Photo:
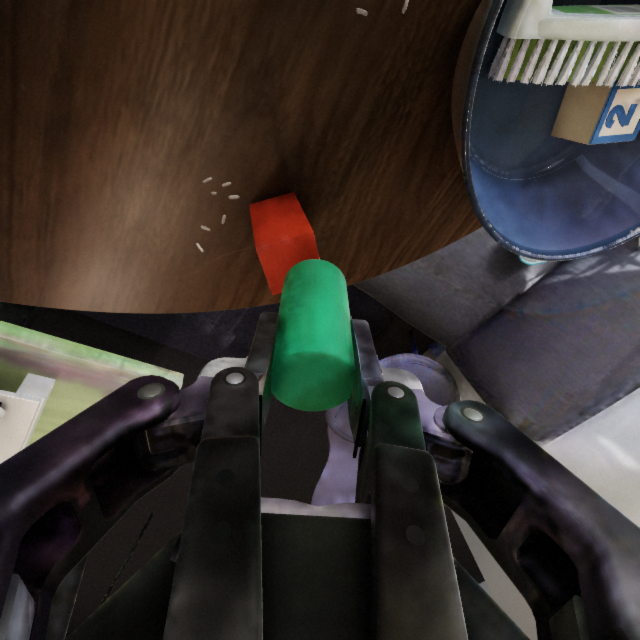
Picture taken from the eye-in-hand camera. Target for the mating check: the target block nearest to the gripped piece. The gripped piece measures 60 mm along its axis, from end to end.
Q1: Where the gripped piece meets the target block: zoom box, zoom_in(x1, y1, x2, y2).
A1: zoom_in(160, 180, 430, 450)
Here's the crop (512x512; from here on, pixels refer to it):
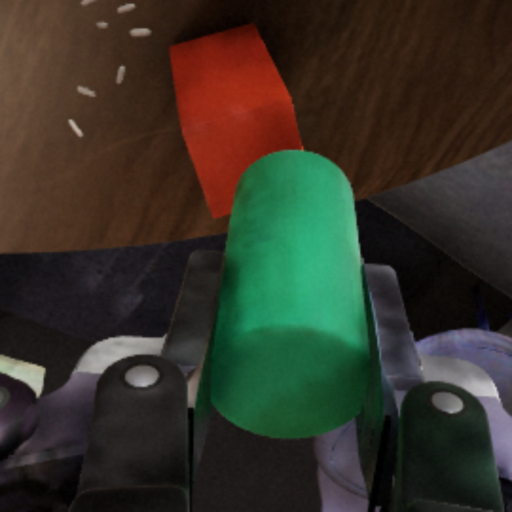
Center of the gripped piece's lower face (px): [293, 201]
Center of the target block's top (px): [250, 161]
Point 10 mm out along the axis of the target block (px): [255, 180]
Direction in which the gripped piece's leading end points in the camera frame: [0.00, -0.60, 0.80]
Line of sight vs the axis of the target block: 29 degrees
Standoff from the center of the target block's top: 19 mm
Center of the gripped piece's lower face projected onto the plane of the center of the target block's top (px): [280, 165]

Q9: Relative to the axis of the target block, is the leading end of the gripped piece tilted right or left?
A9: Right

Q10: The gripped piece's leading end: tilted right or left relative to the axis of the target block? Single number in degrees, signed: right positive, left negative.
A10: 11

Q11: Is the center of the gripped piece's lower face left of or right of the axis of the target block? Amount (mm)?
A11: Right, 7 mm

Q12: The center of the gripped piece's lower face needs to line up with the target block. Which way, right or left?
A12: Left

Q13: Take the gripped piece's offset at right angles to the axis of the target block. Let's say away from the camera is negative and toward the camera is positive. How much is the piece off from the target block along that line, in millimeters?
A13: -4 mm

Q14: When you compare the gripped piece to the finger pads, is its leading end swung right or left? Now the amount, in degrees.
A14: 0 degrees

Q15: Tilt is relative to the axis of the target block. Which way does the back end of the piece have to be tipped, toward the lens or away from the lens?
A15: Away from the lens

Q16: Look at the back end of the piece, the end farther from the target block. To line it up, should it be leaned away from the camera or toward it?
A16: Away
